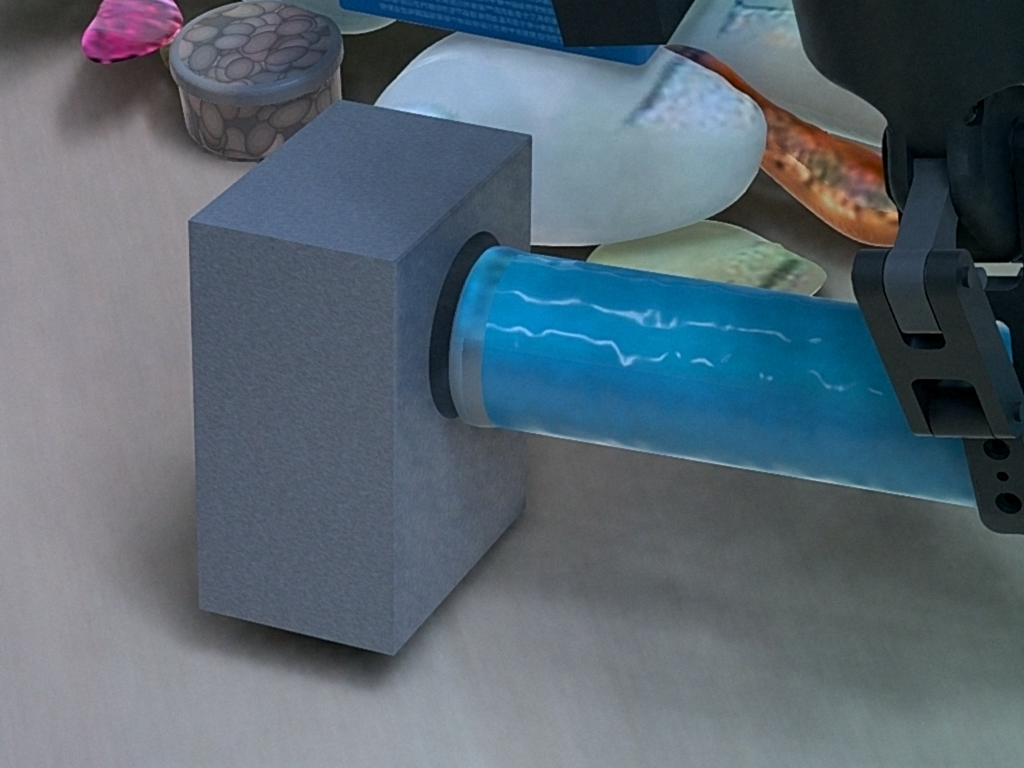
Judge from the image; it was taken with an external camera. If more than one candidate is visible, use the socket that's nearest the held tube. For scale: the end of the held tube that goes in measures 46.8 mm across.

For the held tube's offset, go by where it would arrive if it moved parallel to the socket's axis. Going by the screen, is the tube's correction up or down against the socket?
The correction is up on the screen.
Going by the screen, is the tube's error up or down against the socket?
The error is down on the screen.
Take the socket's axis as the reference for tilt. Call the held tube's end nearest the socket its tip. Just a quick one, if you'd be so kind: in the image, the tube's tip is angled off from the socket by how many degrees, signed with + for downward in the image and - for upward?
+2°
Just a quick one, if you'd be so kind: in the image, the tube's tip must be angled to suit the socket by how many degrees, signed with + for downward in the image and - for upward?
-2°
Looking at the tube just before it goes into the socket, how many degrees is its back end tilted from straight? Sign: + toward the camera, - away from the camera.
-2°
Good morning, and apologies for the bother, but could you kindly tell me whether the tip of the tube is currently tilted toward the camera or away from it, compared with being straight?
Toward
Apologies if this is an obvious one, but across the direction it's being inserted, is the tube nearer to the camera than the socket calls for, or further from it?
further
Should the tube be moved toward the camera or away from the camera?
toward the camera
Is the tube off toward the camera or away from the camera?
away from the camera
